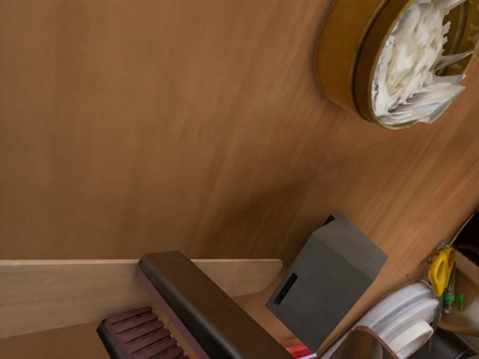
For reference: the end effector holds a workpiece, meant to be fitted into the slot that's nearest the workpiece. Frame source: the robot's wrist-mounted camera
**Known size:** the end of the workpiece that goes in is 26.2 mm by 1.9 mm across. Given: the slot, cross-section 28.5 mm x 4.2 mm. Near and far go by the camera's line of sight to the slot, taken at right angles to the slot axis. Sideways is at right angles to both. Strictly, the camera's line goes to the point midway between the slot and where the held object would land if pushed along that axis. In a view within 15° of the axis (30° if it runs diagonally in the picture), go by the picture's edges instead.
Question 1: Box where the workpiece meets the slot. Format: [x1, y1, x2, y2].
[150, 179, 330, 359]
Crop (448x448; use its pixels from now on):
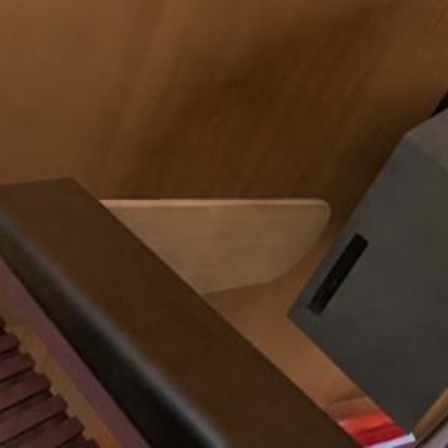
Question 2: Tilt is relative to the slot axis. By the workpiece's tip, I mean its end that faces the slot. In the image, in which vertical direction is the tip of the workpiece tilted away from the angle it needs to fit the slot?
Down
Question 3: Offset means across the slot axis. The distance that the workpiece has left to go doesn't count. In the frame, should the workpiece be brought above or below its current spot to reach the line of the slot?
Below
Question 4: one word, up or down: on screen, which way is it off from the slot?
up
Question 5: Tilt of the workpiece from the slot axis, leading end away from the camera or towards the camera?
Away
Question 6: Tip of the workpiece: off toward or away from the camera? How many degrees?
Away, 12°
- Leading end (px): (314, 239)
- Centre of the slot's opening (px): (336, 275)
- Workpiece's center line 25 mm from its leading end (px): (266, 243)
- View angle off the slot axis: 36°
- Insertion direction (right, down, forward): [0.57, -0.08, 0.82]
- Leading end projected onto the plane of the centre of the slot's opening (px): (317, 236)
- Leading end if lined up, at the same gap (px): (333, 278)
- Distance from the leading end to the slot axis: 11 mm
